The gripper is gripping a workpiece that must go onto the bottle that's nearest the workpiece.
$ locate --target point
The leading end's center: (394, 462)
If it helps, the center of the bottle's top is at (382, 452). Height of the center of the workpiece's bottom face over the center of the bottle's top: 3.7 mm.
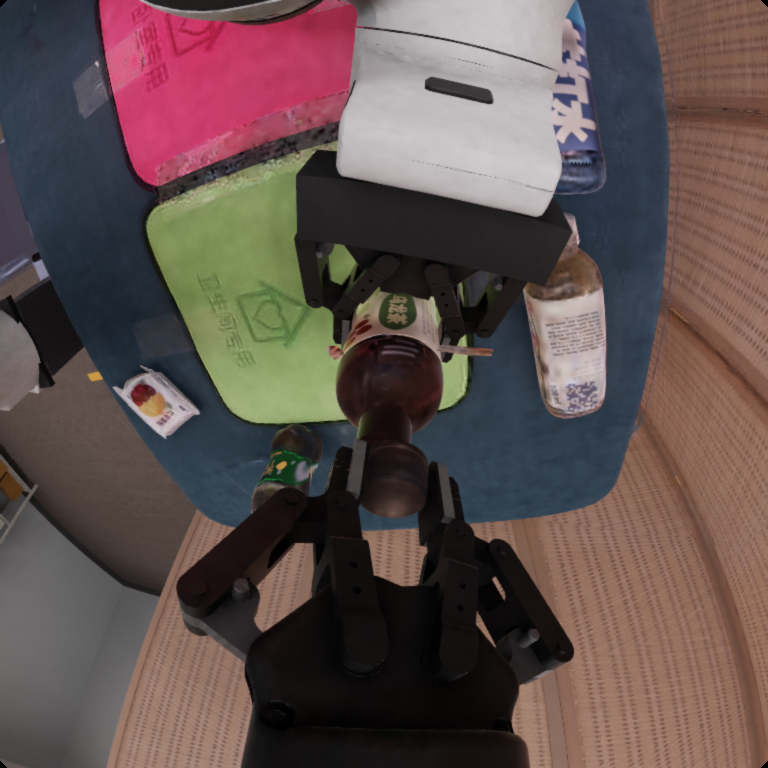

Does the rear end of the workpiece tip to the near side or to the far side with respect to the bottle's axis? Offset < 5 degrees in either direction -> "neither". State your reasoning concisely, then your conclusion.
If it were straight, the workpiece would be seen about 49° from end-on
It's seen about 49° from end-on
Its rear end leans 49 - 49 = 0°
Final answer: neither

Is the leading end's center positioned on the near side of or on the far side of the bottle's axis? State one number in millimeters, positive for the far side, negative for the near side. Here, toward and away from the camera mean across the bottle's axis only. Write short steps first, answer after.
Leading end at (394, 462), bottle at (382, 452)
Gap along the axis ≈ 3.7 mm
Pushed straight on, it lands at (395, 457)
Its miss has a component of 3.2 px to the far side
Scale that way ≈ 1.35 px/mm
Offset = 3.2 / 1.35 = 2.4 mm
Final answer: 2.4

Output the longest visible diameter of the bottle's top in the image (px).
56 px

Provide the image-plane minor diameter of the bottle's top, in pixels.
38 px

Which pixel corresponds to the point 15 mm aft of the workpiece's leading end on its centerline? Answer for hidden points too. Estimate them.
(392, 487)

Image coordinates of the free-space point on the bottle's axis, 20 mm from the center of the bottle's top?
(379, 484)

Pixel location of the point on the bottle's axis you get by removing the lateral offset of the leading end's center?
(381, 458)

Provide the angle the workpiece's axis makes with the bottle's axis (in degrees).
1 degree
